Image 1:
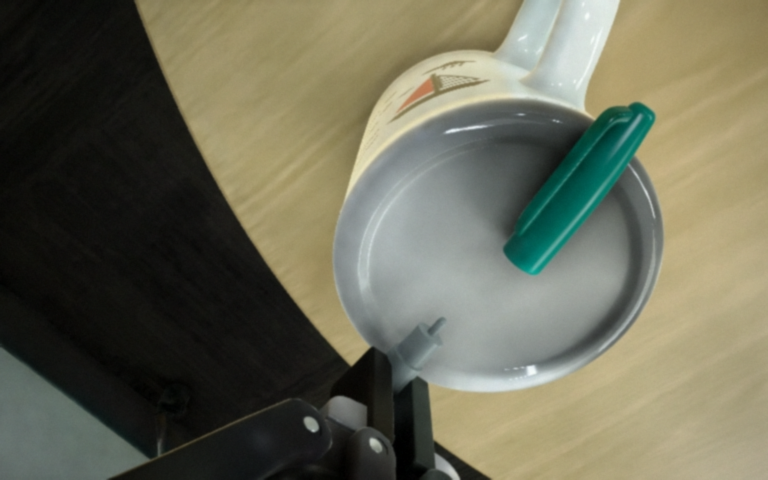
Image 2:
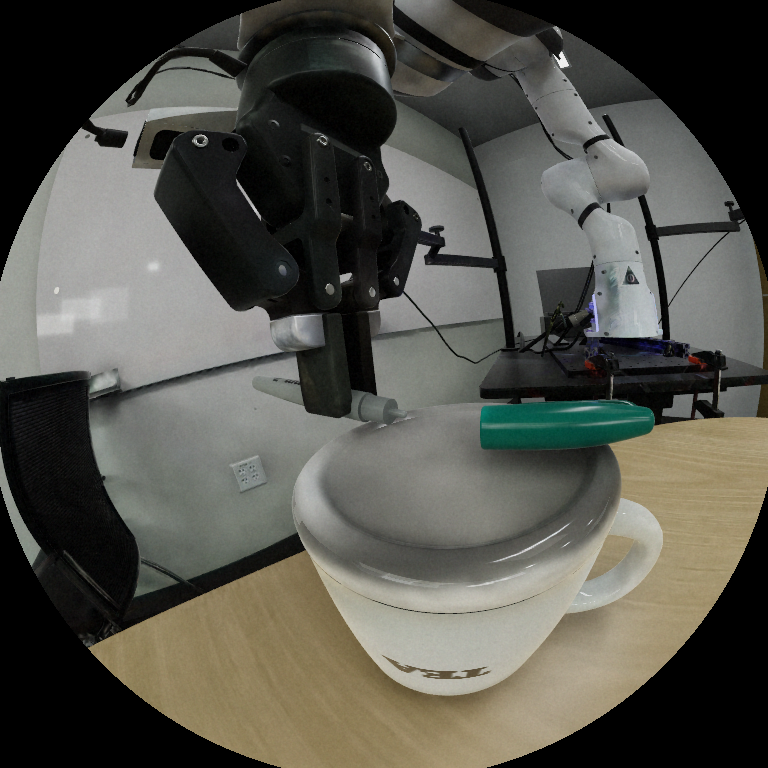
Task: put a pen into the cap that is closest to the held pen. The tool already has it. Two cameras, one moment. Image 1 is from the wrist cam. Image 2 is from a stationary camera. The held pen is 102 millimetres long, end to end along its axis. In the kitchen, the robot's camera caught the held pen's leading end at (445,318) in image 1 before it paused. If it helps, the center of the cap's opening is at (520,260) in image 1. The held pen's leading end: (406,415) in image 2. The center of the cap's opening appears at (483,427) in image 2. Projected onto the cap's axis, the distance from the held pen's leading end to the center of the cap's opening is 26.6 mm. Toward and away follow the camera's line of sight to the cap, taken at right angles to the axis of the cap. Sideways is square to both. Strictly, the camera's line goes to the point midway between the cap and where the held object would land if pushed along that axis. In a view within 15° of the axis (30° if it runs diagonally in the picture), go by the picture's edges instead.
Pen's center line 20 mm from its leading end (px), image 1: (401,364)
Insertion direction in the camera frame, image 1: [0.51, -0.75, -0.42]
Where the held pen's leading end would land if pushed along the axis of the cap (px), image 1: (499,250)
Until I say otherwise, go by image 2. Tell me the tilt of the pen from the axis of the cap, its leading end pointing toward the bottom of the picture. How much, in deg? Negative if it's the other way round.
+10
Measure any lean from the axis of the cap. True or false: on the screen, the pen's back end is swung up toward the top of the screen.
True
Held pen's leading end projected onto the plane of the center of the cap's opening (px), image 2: (485,414)
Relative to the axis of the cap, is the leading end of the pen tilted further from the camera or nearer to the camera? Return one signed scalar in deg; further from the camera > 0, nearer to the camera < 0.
-5
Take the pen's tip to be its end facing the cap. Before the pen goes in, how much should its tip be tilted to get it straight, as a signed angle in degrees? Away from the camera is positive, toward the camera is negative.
+5°
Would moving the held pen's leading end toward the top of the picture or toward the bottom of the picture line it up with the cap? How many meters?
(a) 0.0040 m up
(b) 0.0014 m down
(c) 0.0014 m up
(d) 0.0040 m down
d
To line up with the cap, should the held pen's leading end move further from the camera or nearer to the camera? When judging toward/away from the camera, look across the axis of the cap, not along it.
Nearer
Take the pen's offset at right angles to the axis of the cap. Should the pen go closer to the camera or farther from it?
Closer
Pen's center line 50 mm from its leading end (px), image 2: (310,394)
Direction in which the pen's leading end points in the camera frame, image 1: [0.63, -0.73, -0.26]
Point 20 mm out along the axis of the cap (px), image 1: (478,310)
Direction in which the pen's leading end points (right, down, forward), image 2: [0.81, 0.11, -0.57]
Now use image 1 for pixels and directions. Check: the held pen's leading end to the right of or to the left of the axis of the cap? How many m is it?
Left, 0.0061 m
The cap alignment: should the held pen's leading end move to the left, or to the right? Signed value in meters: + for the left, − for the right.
-0.0061
